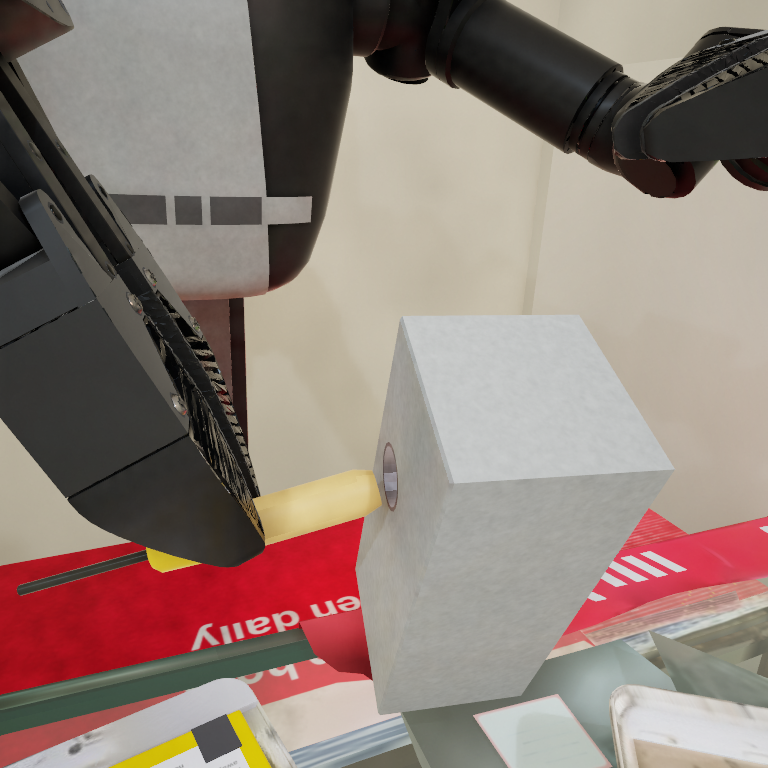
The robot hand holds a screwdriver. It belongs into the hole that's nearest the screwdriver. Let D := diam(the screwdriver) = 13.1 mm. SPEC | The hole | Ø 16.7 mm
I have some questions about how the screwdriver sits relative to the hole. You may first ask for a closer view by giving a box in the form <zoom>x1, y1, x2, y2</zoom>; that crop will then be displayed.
<zoom>260, 350, 480, 570</zoom>
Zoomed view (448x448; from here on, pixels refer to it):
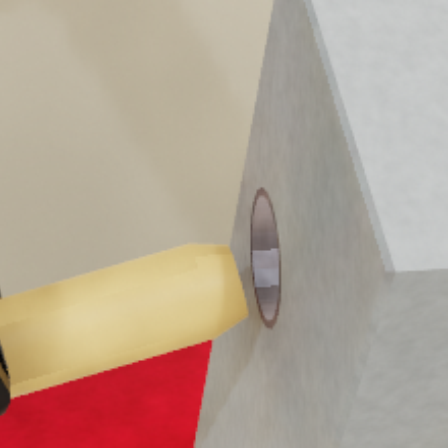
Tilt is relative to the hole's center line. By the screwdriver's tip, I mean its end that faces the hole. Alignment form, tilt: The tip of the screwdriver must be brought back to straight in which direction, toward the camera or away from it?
The tip must be brought back 6.6° away from the camera.
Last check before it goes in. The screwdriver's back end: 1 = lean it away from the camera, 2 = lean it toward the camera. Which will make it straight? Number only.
2
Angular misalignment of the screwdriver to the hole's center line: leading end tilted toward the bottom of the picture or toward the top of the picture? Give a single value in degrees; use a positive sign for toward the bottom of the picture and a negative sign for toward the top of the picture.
-12.5
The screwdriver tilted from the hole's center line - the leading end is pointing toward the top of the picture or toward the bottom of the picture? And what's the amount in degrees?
12.5° up
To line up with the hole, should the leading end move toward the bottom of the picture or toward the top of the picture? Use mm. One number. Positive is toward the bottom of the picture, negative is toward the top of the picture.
-3
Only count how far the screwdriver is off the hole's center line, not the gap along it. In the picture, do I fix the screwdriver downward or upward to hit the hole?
Fix it upward in the picture.
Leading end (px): (237, 280)
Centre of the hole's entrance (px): (264, 257)
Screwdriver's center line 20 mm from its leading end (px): (93, 322)
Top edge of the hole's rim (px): (261, 195)
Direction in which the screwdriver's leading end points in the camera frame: [0.96, -0.26, 0.13]
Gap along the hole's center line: 4 mm
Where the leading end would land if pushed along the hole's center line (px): (264, 278)
